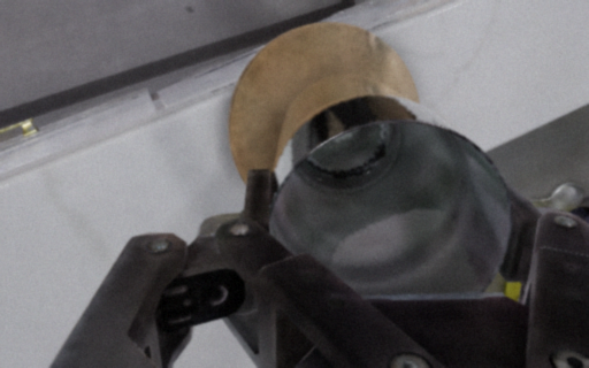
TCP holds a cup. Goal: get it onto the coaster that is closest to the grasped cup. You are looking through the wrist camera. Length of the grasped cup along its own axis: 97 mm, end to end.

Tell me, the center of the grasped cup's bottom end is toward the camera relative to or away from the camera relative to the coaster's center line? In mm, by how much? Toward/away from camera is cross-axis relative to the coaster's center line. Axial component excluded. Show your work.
Leading end at (342, 132), coaster at (331, 128)
Gap along the axis ≈ 11.4 mm
Pushed straight on, it lands at (333, 130)
Its miss has a component of 1.7 px away from the camera
Scale that way ≈ 1.94 px/mm
Offset = 1.7 / 1.94 = 0.9 mm
So: 0.9 mm away
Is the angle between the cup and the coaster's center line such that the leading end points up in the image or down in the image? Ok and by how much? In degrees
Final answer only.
13° up
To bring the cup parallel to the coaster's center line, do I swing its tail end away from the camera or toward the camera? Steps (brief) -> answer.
Leading end at (342, 132)
50 mm back along its center line: (360, 171)
If it were straight, that would be at (394, 148)
The difference has a component of 22.8 px toward the camera
At about 2.47 px/mm, that's 22.8 / 2.47 = 9.2 mm
Its tail end leans asin(9.2 / 50) = 11° that way, so its leading end points away from the camera
So: away
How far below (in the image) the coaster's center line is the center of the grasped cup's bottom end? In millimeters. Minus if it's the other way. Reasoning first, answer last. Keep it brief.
Leading end at (342, 132), coaster at (331, 128)
Gap along the axis ≈ 11.4 mm
Pushed straight on, it lands at (333, 130)
Its miss has a component of 0.8 px down in the image
Scale that way ≈ 2.11 px/mm
Offset = 0.8 / 2.11 = 0.4 mm
So: 0.4
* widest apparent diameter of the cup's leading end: 104 px
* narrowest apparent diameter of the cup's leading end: 98 px
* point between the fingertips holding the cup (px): (364, 185)
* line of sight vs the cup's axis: 18°
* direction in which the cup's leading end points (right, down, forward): [-0.04, -0.38, 0.93]
